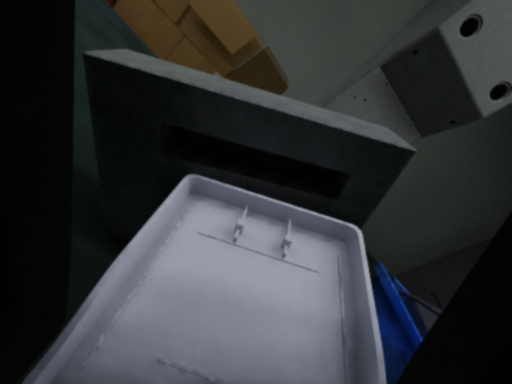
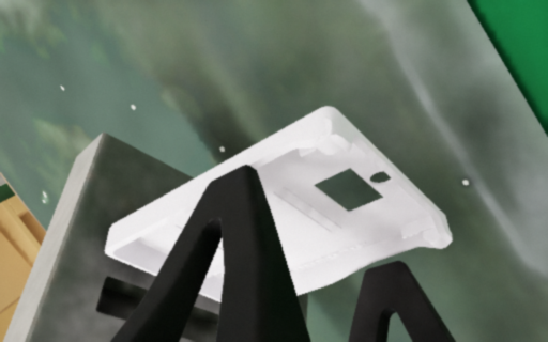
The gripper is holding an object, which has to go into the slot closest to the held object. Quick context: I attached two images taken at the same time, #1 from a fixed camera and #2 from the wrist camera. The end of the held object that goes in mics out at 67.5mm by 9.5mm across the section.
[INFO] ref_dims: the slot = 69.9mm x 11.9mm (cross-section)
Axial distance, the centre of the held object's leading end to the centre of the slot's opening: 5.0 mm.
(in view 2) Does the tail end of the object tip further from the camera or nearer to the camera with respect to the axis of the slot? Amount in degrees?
11° further
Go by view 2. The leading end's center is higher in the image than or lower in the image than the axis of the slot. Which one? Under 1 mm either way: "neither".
higher
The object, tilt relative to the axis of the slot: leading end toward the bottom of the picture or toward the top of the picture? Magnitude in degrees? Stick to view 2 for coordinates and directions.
2° down
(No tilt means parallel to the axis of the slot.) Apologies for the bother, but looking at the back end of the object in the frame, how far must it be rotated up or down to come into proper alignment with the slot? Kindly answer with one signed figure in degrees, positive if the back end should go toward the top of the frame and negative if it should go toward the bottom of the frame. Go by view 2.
-2°
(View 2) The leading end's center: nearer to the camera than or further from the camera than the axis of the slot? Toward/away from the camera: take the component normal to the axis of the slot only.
nearer
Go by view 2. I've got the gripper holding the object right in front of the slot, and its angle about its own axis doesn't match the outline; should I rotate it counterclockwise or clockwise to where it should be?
Rotate it 2° clockwise.
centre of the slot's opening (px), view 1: (255,164)
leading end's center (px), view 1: (270,207)
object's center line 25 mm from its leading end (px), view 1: (256,260)
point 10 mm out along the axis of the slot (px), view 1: (254,177)
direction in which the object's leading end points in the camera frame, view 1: [0.22, -0.60, 0.77]
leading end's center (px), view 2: (182,274)
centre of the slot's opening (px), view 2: (190,322)
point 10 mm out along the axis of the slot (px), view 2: (206,317)
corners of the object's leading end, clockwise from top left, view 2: (107,227), (244,290), (244,313), (101,254)
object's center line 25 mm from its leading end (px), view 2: (233,253)
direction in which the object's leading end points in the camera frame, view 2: [-0.77, 0.40, 0.50]
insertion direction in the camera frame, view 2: [-0.67, 0.36, 0.65]
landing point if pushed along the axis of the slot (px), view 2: (175,277)
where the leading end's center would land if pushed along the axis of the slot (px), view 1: (270,199)
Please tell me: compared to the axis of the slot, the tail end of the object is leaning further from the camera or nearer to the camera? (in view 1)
further
